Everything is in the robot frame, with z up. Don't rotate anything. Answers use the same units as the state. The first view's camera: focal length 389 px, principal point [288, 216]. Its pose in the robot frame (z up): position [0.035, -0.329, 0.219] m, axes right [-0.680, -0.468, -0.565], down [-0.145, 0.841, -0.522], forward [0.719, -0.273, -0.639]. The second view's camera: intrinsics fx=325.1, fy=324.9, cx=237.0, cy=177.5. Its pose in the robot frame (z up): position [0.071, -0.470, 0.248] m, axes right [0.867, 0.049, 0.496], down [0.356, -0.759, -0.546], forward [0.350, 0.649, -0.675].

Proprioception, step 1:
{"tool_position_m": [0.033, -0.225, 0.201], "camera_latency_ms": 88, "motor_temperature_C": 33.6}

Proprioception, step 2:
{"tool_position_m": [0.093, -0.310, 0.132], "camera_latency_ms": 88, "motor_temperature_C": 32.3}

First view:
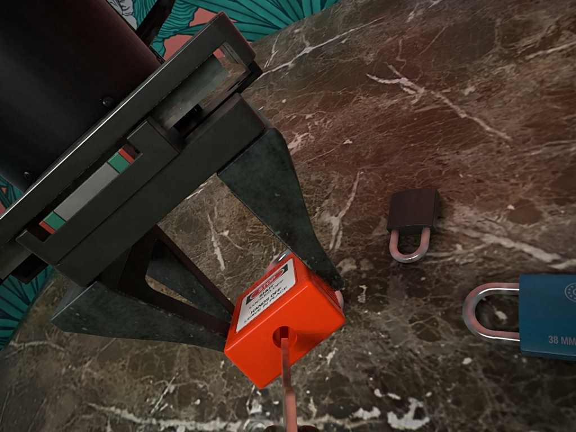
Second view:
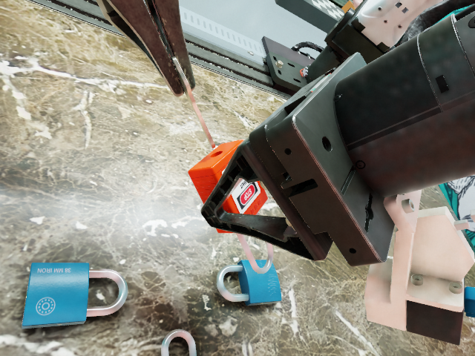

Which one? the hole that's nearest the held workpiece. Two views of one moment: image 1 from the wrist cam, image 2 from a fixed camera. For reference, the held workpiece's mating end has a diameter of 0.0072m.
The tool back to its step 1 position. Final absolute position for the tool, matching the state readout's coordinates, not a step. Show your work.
Now at [0.093, -0.310, 0.132]
Move by [-0.060, 0.085, 0.069]
x: 0.093 - 0.060 = 0.033
y: -0.310 + 0.085 = -0.225
z: 0.132 + 0.069 = 0.201
Answer: [0.033, -0.225, 0.201]
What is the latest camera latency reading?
88 ms
